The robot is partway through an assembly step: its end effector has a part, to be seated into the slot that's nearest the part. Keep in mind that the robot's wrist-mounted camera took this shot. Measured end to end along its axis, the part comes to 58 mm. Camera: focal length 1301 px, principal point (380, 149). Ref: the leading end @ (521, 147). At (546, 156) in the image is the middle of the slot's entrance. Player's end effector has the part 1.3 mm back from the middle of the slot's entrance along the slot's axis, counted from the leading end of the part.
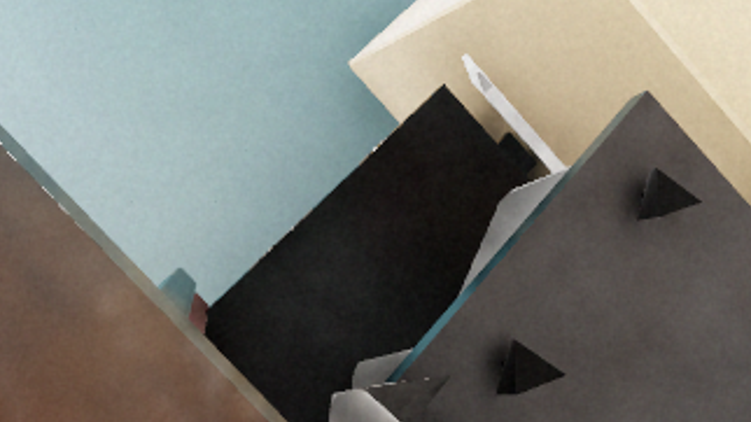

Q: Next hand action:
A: Tilt the part's back end 4 degrees away from the viewer, pivoting on its leading end. Move the part 3.3 mm toward the bottom of the picture and 1.6 mm toward the viewer. Then slide it straight in.
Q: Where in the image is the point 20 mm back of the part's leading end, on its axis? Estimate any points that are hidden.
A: (422, 246)
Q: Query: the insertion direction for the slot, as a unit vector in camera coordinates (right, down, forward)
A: [0.72, -0.67, 0.19]
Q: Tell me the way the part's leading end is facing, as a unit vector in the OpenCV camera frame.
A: [0.70, -0.67, 0.25]
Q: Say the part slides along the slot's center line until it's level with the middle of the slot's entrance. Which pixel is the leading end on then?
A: (527, 141)
